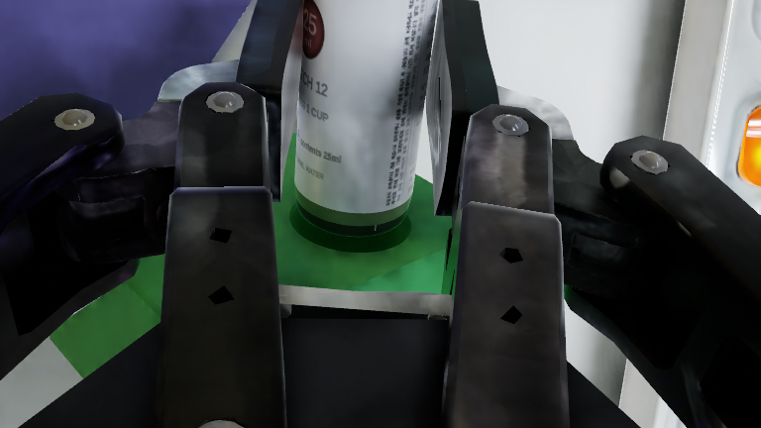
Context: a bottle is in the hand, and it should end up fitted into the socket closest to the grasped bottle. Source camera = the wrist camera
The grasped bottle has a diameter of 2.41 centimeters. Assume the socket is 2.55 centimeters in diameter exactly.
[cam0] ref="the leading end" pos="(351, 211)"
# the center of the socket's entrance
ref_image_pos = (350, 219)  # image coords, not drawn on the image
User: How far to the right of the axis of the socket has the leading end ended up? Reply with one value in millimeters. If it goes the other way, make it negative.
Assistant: 0.0
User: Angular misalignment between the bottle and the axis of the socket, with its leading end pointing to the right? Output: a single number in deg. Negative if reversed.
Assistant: +1
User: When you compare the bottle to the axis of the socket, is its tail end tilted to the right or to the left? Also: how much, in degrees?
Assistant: Left, 1°
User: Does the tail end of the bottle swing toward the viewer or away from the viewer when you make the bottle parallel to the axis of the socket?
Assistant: Away
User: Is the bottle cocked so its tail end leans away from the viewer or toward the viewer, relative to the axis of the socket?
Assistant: Toward
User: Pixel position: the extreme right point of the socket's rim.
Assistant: (411, 226)
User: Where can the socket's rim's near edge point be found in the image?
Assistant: (346, 251)
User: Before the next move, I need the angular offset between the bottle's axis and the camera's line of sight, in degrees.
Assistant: 59°
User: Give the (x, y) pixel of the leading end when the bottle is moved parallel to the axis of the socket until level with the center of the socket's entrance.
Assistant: (350, 218)
